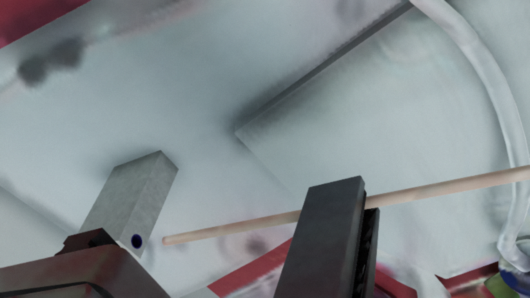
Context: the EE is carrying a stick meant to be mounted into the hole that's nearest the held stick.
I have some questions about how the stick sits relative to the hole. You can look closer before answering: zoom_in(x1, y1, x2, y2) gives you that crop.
zoom_in(110, 168, 240, 298)
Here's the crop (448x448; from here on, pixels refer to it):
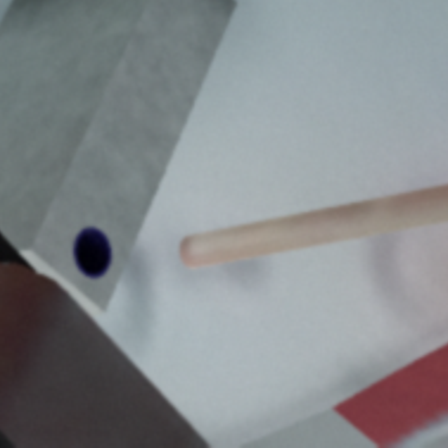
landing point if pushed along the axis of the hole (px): [97, 271]
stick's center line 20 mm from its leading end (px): [311, 229]
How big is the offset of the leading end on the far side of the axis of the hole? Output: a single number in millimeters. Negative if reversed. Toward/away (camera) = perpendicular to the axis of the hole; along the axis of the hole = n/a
0
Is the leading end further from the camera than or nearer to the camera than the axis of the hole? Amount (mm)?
0 mm
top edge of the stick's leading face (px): [185, 235]
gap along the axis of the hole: 16 mm
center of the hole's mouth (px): [92, 252]
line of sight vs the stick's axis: 47°
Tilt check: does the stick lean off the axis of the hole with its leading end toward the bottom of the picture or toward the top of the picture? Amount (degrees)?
1° up
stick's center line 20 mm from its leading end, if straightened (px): [310, 226]
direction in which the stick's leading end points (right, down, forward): [-0.83, 0.23, 0.50]
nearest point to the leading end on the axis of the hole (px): [184, 232]
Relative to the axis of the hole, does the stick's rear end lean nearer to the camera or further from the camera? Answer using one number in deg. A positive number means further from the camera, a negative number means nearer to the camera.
0
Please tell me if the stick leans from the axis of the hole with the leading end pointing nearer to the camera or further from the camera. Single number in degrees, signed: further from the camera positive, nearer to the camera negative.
0
